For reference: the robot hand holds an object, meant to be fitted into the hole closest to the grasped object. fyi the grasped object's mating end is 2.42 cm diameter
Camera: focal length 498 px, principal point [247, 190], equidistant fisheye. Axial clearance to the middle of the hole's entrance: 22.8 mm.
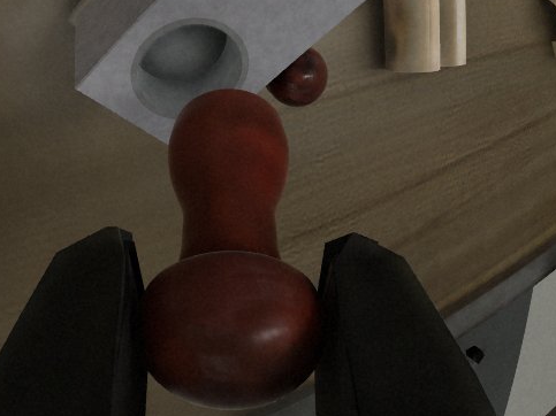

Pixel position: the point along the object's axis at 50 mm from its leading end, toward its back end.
[231, 349]
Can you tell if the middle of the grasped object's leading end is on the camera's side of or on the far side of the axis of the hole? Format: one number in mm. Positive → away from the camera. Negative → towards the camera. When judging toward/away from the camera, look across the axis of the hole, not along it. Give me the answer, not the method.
2.8
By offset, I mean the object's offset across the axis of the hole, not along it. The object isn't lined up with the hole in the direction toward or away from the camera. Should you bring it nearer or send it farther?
Nearer
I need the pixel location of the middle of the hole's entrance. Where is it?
[190, 71]
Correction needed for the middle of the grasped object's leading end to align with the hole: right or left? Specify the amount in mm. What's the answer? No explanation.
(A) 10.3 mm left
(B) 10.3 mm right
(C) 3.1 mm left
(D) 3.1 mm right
C
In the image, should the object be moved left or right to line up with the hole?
Left
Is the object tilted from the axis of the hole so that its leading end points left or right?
right
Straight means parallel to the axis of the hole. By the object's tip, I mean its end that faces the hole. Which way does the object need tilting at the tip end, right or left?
Left
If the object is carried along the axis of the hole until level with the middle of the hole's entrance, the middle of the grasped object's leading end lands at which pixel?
[206, 76]
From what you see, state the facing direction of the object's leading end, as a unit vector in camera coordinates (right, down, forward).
[-0.03, -0.69, 0.72]
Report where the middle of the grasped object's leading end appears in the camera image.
[228, 133]
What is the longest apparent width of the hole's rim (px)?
107 px
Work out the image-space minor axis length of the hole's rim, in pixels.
87 px
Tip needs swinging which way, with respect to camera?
Toward the camera.
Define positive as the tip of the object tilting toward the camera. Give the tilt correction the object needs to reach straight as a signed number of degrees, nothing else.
6
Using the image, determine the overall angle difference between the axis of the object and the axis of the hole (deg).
14°
